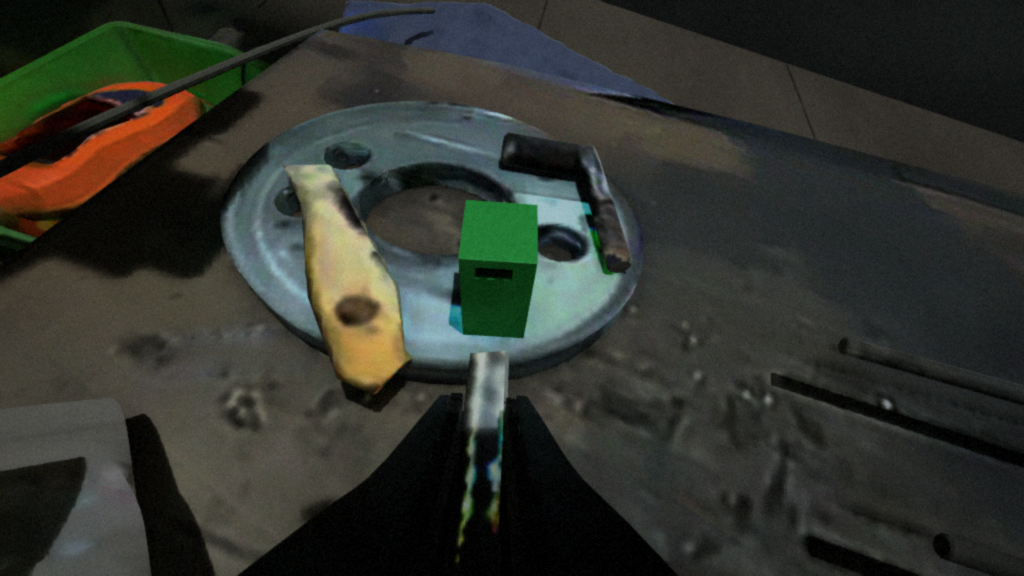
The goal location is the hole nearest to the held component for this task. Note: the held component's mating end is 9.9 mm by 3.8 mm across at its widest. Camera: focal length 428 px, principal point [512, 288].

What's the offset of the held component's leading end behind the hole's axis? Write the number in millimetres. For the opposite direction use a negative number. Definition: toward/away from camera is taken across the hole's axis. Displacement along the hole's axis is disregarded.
-6.3
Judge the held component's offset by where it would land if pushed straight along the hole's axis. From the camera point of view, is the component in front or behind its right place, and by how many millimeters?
In front, 6.3 mm
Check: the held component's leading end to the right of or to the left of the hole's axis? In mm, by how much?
Right, 0.5 mm
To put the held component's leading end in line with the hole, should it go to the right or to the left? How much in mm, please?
Left, 0.5 mm
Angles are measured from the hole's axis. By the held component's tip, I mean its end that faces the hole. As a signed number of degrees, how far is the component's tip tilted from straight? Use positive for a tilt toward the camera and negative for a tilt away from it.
+6°
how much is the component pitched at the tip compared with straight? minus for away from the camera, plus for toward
+6°
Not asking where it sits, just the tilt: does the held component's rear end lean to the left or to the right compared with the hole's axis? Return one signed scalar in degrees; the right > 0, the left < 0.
0
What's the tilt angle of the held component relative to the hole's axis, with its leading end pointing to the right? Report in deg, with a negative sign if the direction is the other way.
0
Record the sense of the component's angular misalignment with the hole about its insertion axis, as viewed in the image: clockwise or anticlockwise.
anticlockwise
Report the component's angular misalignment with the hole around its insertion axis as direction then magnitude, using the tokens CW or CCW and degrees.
CCW 20
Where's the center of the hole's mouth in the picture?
[493, 274]
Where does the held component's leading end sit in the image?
[489, 354]
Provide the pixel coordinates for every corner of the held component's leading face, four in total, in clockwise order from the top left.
[469, 352], [505, 350], [509, 355], [475, 357]
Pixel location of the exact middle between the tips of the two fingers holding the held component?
[483, 417]
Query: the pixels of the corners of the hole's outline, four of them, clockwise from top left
[474, 267], [513, 270], [511, 281], [474, 278]
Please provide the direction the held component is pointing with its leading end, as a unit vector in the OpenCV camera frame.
[0.04, -0.87, 0.49]
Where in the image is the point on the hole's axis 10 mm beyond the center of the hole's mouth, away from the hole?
[491, 301]
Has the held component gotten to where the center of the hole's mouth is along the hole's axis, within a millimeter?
No
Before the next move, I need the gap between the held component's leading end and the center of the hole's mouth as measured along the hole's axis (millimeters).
30.3 mm
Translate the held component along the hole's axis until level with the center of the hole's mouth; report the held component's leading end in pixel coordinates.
[495, 261]
